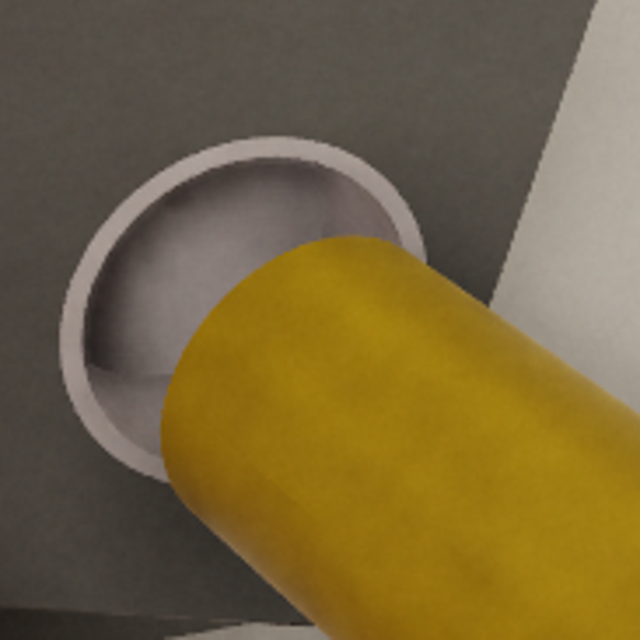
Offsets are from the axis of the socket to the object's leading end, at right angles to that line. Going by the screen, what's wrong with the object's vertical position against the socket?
It's low
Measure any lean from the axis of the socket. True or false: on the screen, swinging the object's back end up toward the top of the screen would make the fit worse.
False
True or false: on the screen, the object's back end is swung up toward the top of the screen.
False
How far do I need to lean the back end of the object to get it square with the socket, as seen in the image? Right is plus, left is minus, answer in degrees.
-11°
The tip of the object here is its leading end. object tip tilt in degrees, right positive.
-11
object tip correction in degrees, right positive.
11
